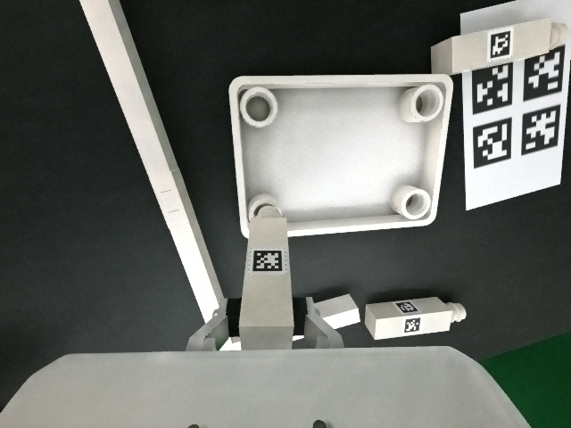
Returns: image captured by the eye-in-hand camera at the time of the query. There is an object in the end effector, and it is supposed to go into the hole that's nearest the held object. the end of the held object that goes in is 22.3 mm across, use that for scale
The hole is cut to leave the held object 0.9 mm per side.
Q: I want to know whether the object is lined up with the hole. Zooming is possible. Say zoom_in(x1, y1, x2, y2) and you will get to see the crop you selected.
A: zoom_in(190, 170, 310, 290)
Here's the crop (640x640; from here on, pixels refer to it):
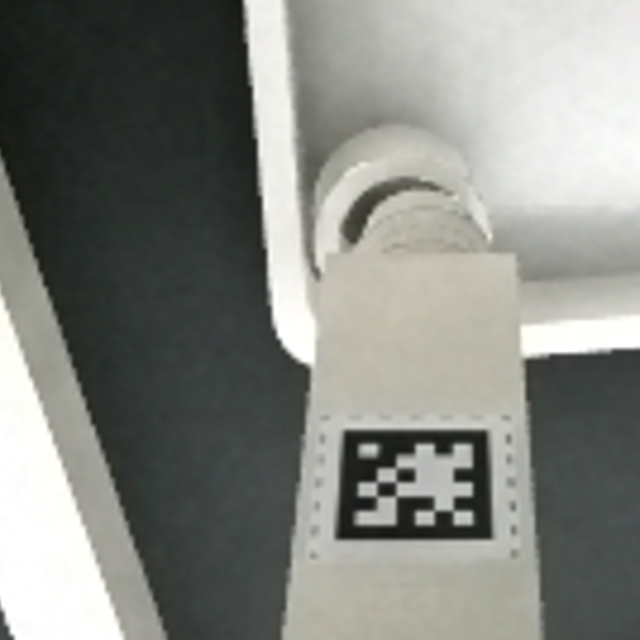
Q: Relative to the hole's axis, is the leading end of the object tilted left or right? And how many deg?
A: Right, 9°
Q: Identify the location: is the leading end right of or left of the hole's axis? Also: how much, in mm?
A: Right, 3.2 mm
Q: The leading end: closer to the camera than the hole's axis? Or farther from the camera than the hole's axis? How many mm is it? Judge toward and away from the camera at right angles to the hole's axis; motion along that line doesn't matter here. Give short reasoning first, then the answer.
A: Leading end at (421,233), hole at (405,241)
Gap along the axis ≈ 8.7 mm
Pushed straight in, it lands at (418,220)
Its miss has a component of 17.2 px closer to the camera
Scale that way ≈ 5.21 px/mm
Offset = 17.2 / 5.21 = 3.3 mm
Answer: Closer, 3.3 mm
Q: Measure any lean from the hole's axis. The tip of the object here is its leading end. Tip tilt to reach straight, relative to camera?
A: 18° away from the camera.
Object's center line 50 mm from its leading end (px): (418,428)
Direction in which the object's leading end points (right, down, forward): [-0.04, -0.58, 0.81]
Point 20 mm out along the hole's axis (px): (413,274)
